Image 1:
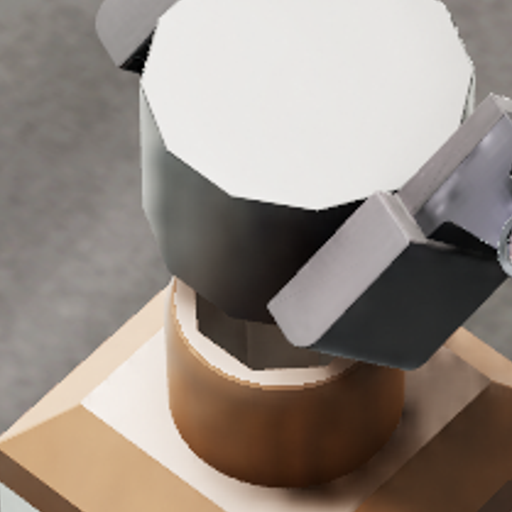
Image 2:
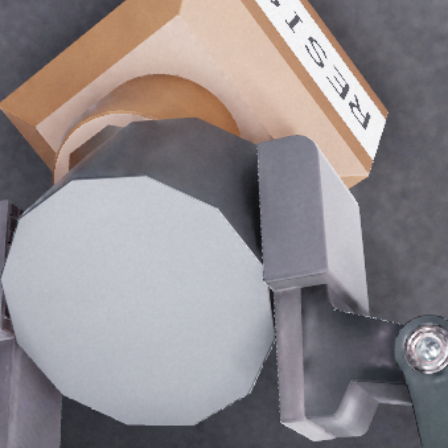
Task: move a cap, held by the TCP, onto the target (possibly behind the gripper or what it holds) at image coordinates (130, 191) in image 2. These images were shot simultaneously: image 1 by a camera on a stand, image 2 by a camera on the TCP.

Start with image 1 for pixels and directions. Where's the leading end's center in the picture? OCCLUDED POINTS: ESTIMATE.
[306, 201]

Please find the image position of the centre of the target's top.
[283, 296]

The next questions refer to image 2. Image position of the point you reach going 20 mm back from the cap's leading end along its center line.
[140, 300]

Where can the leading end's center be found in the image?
[185, 233]

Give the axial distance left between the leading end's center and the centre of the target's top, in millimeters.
3.9 mm

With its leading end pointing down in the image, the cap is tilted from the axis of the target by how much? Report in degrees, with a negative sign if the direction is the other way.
-1.1

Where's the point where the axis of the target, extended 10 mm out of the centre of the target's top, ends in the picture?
[106, 217]

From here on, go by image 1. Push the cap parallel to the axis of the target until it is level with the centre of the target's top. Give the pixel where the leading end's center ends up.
[306, 222]

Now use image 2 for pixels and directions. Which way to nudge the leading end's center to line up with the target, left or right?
left

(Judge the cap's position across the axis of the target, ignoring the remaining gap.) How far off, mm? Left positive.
-9.2 mm

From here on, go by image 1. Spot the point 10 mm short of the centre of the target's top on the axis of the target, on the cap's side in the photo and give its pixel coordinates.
[282, 241]

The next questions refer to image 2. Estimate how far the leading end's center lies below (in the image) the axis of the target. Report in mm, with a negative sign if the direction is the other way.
4.2

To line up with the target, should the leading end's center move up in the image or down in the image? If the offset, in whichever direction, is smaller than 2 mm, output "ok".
up

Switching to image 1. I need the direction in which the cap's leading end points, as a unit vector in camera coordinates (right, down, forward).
[-0.02, 0.60, 0.80]

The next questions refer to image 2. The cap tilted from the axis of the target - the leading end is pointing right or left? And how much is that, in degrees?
right, 0.1°

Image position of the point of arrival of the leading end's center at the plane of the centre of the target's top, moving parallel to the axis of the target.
[192, 223]

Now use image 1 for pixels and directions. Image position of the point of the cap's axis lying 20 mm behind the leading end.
[307, 88]
